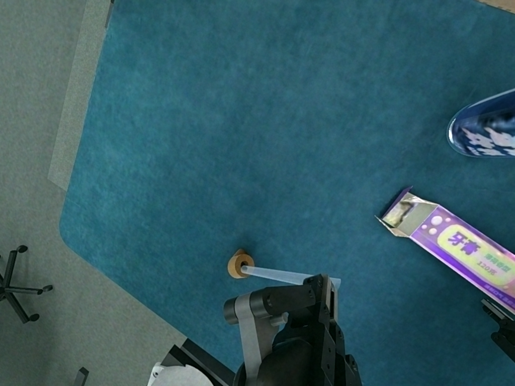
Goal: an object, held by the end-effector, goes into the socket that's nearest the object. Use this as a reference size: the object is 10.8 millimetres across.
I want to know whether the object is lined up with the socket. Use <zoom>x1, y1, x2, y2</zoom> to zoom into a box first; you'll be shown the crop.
<zoom>210, 220, 310, 320</zoom>
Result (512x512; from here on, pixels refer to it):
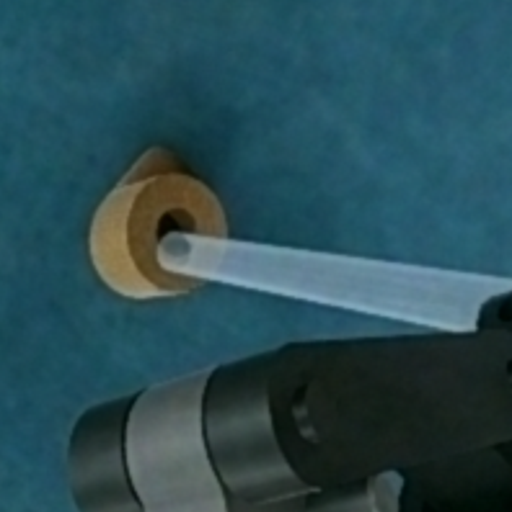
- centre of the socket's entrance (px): [177, 231]
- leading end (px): [174, 251]
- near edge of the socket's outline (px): [156, 235]
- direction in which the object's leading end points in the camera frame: [-0.47, 0.23, 0.85]
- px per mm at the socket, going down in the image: 3.4
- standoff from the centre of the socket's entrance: 0.0101 m
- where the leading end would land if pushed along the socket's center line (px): [159, 254]
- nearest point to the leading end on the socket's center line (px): [192, 228]
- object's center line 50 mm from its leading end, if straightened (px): [260, 236]
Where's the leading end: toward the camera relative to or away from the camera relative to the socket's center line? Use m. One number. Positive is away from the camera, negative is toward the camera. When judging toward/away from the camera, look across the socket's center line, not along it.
-0.0074
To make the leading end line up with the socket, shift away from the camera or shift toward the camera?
away
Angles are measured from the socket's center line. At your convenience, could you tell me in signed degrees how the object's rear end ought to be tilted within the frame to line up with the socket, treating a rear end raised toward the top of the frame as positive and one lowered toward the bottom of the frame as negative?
+8°
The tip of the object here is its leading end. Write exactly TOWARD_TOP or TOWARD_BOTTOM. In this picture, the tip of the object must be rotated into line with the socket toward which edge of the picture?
TOWARD_BOTTOM
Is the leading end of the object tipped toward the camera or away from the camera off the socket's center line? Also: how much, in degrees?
away, 3°
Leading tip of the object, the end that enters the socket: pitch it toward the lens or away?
Toward the lens
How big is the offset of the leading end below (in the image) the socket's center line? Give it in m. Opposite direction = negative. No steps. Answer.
0.0054
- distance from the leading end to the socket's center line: 0.0091 m
